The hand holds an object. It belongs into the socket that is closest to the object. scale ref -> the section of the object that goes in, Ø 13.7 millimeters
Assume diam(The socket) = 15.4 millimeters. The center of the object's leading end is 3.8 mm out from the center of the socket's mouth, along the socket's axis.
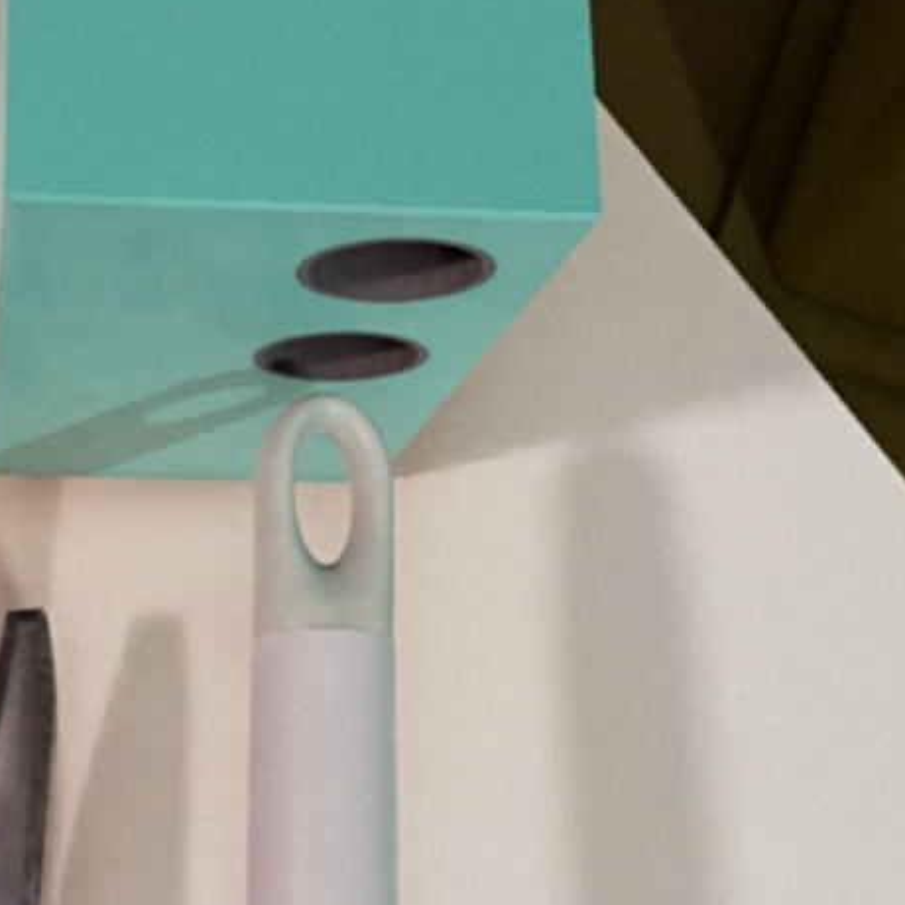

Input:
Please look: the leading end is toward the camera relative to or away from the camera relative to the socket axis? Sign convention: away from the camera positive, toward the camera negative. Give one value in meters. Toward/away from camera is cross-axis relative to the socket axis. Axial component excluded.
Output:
0.0004

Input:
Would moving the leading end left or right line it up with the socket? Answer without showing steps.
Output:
Right

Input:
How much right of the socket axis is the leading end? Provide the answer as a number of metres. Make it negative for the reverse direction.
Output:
-0.0018

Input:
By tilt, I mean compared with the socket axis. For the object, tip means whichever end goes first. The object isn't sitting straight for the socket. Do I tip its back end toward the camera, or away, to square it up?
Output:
Away

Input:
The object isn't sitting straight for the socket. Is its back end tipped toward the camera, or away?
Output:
Toward
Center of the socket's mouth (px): [340, 357]
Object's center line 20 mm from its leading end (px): [323, 595]
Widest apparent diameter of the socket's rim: 157 px
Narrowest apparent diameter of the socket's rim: 45 px
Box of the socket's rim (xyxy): [262, 334, 419, 379]
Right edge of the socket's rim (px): [419, 355]
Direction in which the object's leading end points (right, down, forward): [0.02, -0.94, 0.33]
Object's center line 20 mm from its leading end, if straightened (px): [327, 597]
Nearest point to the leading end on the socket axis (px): [341, 394]
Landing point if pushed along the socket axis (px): [322, 358]
